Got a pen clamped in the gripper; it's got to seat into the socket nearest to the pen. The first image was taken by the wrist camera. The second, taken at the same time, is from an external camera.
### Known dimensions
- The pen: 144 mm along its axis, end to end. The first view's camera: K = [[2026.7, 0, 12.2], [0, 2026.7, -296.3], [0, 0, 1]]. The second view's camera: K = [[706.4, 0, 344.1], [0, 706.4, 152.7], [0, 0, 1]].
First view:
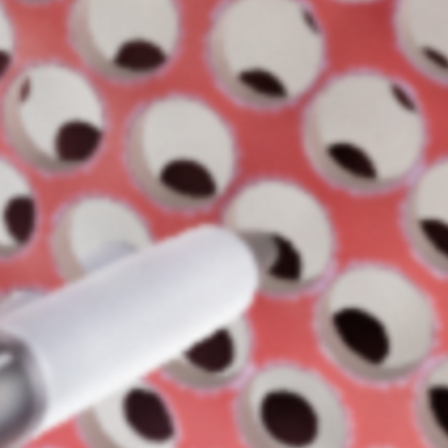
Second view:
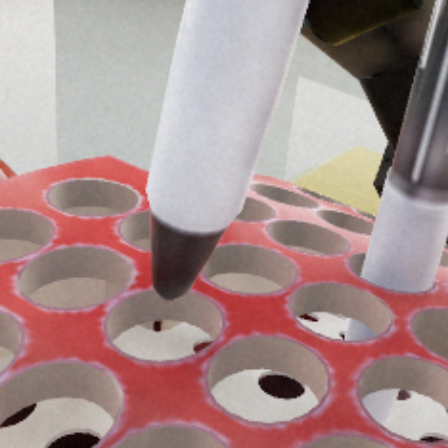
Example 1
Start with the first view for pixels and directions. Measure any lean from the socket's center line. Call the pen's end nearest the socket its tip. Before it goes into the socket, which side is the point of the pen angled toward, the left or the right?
It's angled toward the right.

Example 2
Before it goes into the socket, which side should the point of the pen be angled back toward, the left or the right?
It should be angled back toward the left.

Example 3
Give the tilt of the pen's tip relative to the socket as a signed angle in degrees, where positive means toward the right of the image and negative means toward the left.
+9°

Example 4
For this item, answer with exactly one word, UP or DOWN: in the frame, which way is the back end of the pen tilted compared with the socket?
UP

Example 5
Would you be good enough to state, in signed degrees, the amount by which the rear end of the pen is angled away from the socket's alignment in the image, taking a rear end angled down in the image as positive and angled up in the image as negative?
-2°

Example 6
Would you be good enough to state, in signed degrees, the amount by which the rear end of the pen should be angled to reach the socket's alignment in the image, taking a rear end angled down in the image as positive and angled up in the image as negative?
+2°
